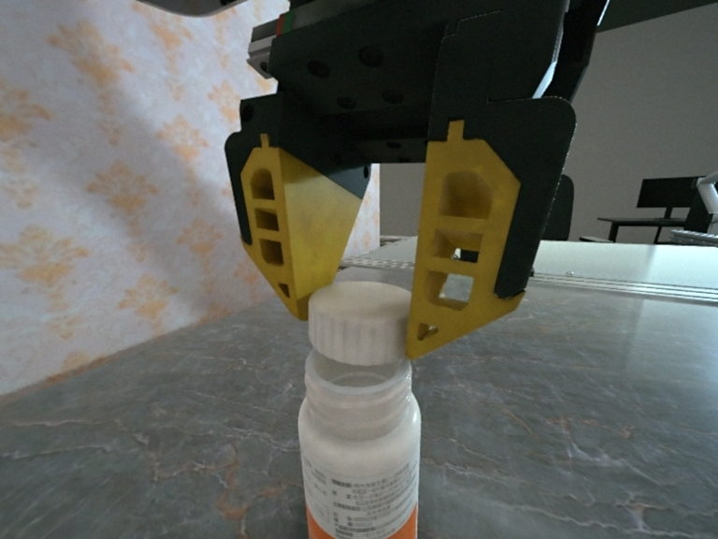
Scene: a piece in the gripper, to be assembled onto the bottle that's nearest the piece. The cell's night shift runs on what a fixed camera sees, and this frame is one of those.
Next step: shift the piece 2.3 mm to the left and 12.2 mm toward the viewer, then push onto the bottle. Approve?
Not yet. Swing the piece's top 3 degrees to the left, pivoting on its lower end. Then make that move, and push it straight on.
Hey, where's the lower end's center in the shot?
(363, 332)
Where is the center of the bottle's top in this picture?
(357, 356)
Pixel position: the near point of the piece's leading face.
(364, 365)
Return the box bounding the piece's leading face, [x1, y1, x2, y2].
[309, 310, 418, 365]
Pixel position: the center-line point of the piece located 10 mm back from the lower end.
(364, 308)
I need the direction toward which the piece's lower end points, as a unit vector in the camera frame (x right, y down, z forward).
[-0.03, 0.97, 0.26]
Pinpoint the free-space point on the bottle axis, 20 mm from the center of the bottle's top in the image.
(356, 302)
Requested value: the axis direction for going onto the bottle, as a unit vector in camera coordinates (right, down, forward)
[0.02, 0.97, 0.24]
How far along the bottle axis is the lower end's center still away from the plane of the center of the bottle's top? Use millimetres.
2.7 mm
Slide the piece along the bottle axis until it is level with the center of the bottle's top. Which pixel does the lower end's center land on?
(363, 338)
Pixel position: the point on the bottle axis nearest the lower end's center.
(357, 349)
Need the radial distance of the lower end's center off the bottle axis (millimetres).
12.4
